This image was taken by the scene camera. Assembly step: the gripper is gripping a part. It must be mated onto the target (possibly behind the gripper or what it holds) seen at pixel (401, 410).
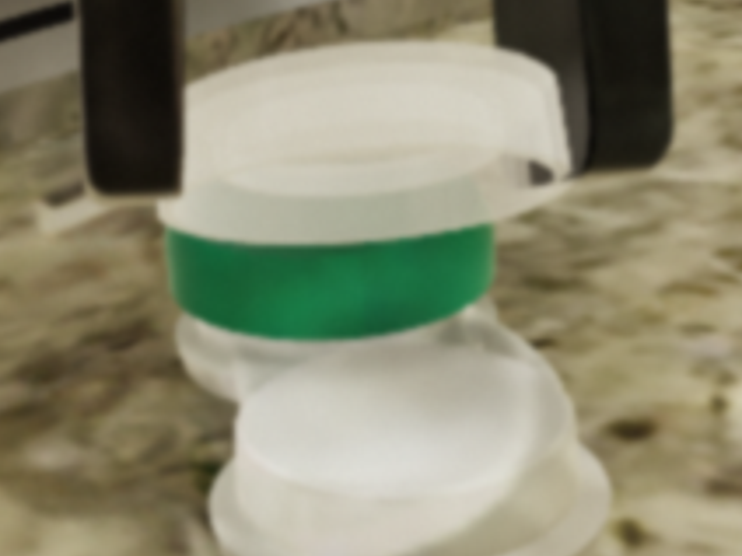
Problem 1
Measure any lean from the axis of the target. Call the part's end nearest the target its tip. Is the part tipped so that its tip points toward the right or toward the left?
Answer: Its tip points toward the right.
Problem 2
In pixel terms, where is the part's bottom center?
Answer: (362, 202)
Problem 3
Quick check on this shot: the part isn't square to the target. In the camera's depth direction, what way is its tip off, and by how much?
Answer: Toward the camera, 34°
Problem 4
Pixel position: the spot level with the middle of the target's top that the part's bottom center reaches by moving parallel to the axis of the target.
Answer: (372, 391)
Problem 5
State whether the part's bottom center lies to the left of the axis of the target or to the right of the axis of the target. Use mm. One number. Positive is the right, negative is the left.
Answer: -2
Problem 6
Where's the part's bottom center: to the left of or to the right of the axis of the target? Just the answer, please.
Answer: left
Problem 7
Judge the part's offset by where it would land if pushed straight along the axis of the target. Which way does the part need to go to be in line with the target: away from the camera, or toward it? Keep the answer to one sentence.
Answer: It needs to go toward the camera.
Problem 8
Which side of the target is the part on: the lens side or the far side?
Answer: the far side
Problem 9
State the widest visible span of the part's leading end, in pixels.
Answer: 417
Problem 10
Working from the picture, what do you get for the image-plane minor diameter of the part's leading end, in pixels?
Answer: 98
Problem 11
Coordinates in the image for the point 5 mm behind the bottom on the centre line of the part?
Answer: (358, 140)
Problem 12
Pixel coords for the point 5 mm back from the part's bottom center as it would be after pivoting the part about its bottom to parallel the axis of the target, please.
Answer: (359, 141)
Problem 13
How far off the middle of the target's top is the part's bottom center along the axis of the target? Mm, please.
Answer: 17 mm
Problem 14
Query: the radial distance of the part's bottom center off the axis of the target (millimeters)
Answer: 4
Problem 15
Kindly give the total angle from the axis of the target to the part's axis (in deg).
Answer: 34
